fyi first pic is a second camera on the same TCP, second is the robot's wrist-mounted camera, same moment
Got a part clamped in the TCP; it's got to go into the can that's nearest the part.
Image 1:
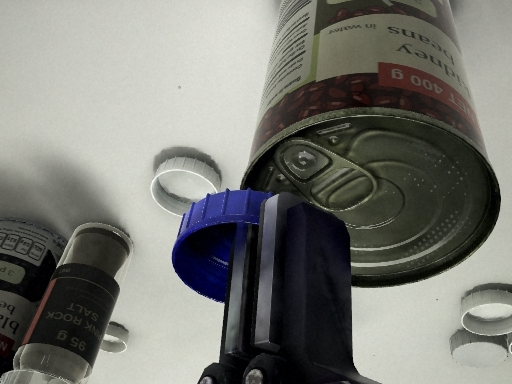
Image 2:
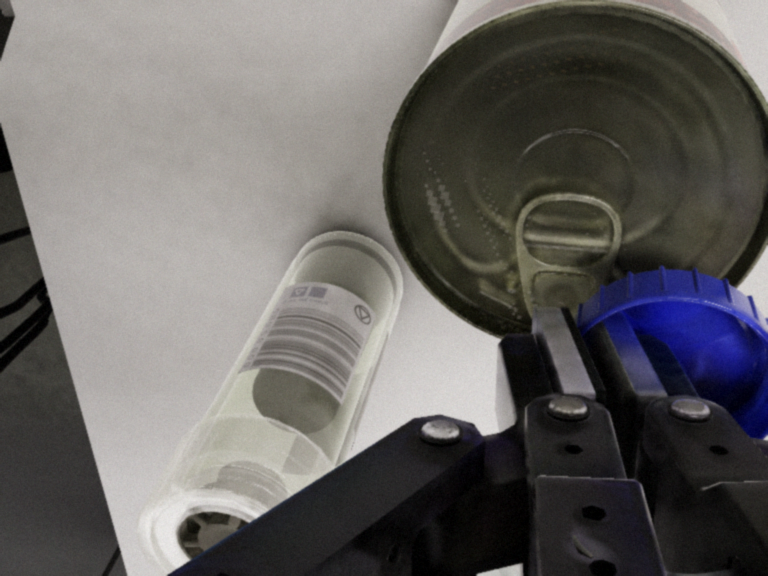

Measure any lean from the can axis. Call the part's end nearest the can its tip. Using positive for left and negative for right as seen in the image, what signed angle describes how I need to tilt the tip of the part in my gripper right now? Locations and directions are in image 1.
-2.0°
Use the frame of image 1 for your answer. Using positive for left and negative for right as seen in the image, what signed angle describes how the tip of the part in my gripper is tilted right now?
2.0°
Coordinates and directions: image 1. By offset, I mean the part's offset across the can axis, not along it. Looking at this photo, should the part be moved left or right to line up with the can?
It should be moved right.
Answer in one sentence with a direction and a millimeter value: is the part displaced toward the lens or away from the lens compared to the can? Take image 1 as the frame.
It is displaced 1.7 mm toward the lens.
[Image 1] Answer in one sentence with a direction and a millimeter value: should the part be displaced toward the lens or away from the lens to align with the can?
It should be displaced 1.7 mm away from the lens.
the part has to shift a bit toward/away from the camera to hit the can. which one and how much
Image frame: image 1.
away, 1.7 mm
